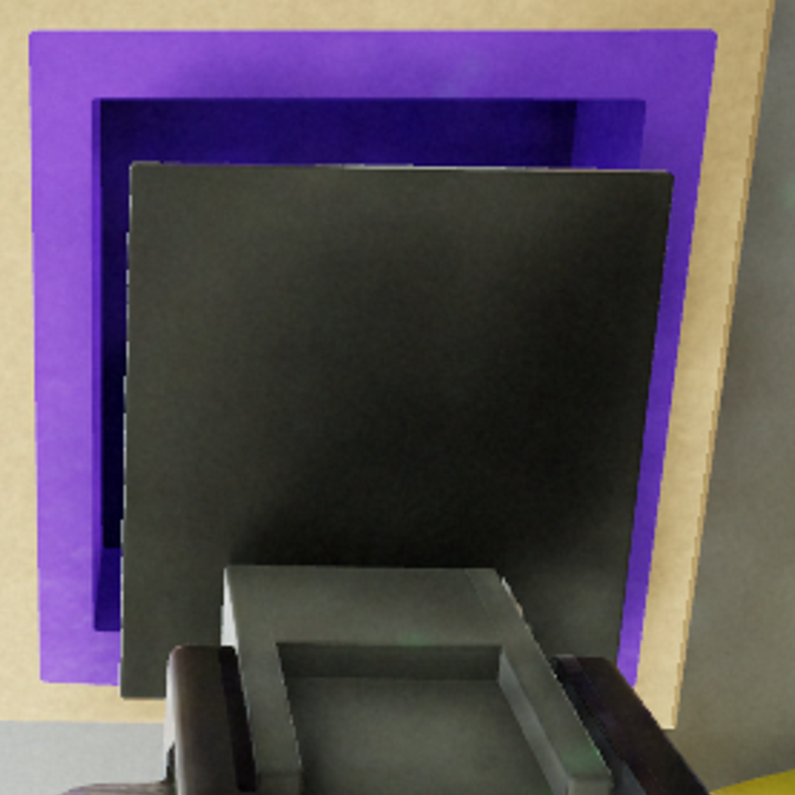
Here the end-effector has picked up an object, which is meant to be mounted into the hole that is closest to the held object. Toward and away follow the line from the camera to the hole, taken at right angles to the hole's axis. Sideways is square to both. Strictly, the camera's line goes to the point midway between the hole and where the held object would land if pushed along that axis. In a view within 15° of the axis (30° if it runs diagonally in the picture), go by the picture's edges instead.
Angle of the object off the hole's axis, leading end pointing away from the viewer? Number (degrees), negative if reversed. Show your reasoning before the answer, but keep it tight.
If it were straight, the object would be seen about 17° from end-on
It's seen about 19° from end-on
Its back end leans 19 - 17 = 2° away from the viewer, so its leading end points toward the viewer
Answer: -2
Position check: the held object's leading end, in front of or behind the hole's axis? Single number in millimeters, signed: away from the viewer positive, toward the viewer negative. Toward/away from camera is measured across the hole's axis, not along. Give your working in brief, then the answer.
Leading end at [377, 436], hole at [352, 384]
Gap along the axis ≈ 4.0 mm
Pushed straight in, it lands at [372, 427]
Its miss has a component of 47.7 px away from the viewer
Scale that way ≈ 8.24 px/mm
Offset = 47.7 / 8.24 = 5.8 mm
Answer: +5.8
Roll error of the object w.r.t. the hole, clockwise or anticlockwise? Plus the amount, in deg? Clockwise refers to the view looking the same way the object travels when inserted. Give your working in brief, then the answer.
Across its leading end, its midline runs from [124, 432] to [629, 440]
Matched to the hole, that would run from [124, 436] to [629, 436]
So it's rolled about 1° clockwise
Answer: 1° clockwise
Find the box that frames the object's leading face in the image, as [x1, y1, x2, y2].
[120, 161, 668, 679]
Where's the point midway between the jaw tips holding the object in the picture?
[381, 730]
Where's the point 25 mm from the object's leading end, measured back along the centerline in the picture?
[413, 510]
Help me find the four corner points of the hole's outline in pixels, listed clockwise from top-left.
[90, 98], [647, 98], [585, 640], [93, 634]
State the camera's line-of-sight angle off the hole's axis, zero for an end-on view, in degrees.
15
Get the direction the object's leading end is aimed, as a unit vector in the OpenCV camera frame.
[0.01, -0.39, 0.92]
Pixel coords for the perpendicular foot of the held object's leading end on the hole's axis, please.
[355, 392]
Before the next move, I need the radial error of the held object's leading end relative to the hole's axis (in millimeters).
5.8
